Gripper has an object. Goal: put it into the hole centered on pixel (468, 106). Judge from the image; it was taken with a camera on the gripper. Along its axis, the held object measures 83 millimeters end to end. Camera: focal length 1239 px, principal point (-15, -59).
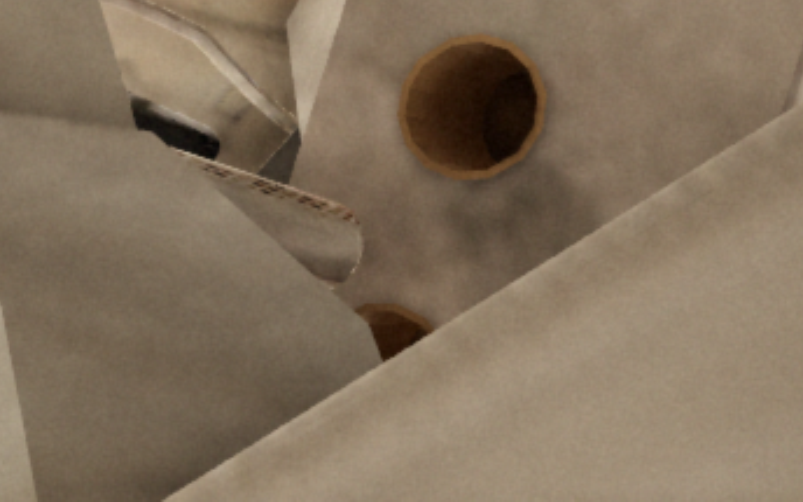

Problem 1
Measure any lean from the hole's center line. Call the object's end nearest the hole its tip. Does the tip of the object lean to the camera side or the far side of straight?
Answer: It leans to the camera side, by 24°.
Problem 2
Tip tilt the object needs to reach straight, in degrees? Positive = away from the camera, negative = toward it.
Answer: +24°
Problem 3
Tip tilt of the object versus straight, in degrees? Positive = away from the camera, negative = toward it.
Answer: -24°
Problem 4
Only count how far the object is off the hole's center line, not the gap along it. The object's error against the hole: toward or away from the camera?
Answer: Away
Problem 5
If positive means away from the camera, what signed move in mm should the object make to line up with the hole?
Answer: -3.8 mm
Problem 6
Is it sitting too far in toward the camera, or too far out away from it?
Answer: Too far out away from it
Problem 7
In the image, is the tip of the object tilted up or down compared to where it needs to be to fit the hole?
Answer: down
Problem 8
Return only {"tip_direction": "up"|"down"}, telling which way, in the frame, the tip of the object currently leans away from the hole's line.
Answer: {"tip_direction": "down"}
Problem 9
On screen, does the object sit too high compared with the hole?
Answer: No
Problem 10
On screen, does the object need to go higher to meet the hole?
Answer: Yes
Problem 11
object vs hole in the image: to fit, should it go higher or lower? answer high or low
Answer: high
